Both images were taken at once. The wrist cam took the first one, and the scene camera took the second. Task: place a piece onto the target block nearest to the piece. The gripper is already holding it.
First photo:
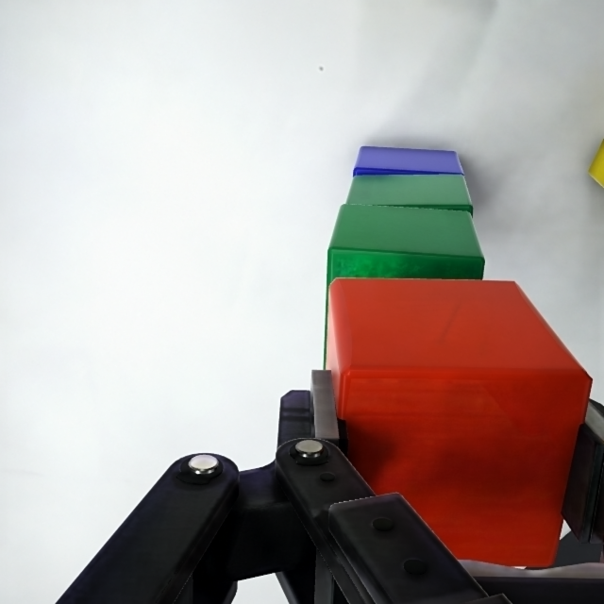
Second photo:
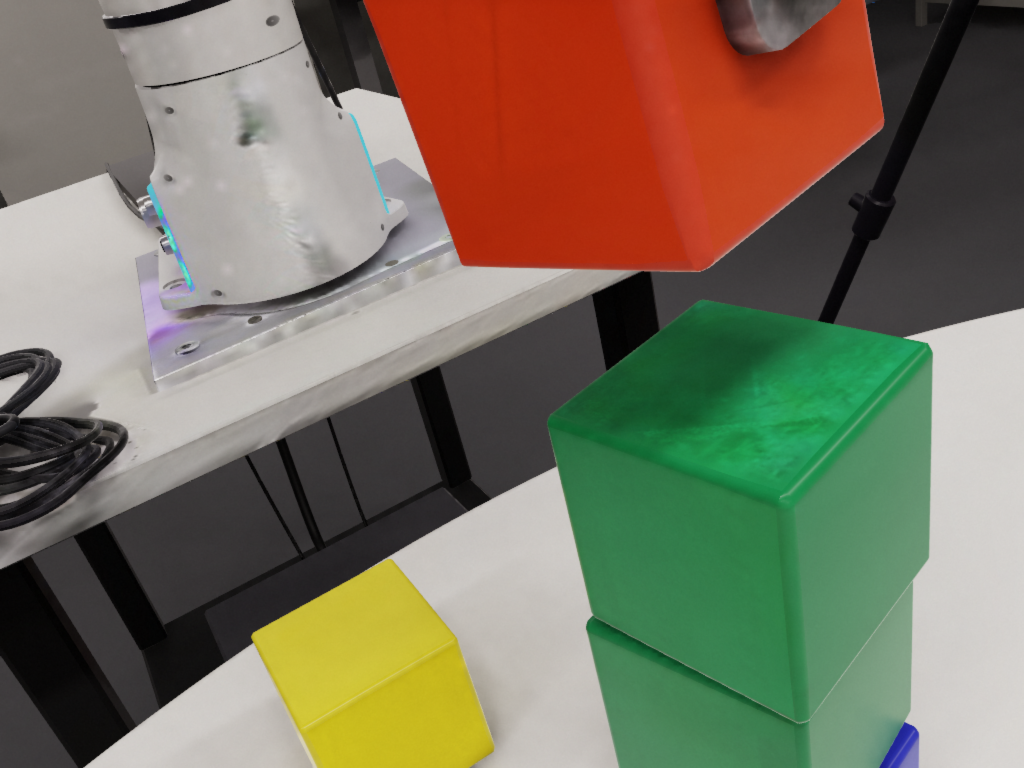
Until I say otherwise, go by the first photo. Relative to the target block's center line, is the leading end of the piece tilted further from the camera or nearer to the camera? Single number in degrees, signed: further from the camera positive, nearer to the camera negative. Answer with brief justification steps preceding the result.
Leading end at (416, 361)
50 mm back along its center line: (455, 475)
If it were straight, that would be at (421, 478)
The difference has a component of 2.7 px nearer to the camera
At about 3.88 px/mm, that's 2.7 / 3.88 = 0.7 mm
Its back end leans asin(0.7 / 50) = 1° that way, so its leading end points further from the camera
So: 1
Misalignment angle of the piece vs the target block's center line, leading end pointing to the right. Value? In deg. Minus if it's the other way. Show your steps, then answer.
Leading end at (416, 361)
50 mm back along its center line: (455, 475)
If it were straight, that would be at (421, 478)
The difference has a component of 34.6 px to the right
At about 4.9 px/mm, that's 34.6 / 4.9 = 7.1 mm
Its back end leans asin(7.1 / 50) = 8° that way, so its leading end points to the left
So: -8
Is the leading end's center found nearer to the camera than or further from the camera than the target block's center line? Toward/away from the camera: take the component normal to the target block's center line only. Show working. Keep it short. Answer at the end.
The first photo: leading end at (416, 361), target block at (399, 324)
The second photo: leading end at (666, 201), target block at (734, 379)
Let g be the gap along the axis, d the offset away from the first photo's camera, and s the offset to the right in the first photo
s ≈ 4.8 mm
In the first photo it looks 10.1 mm out along the axis: 0.44 g + 0.9 d - 0.02 s = 10.1
In the second photo it looks 28.8 mm out along the axis: 0.85 g + 0.46 d + 0.27 s = 28.8
Solving: g = 35.7 mm, d = -6.1 mm
So: Nearer
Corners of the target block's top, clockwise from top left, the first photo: (327, 247), (486, 258), (467, 396), (322, 383)
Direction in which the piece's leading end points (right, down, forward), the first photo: [-0.01, -0.39, 0.92]
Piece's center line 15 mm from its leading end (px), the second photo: (640, 107)
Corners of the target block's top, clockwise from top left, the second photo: (540, 417), (699, 294), (936, 340), (785, 502)
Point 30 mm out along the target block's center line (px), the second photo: (716, 221)
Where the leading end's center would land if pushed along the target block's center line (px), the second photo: (693, 393)
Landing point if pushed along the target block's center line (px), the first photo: (414, 306)
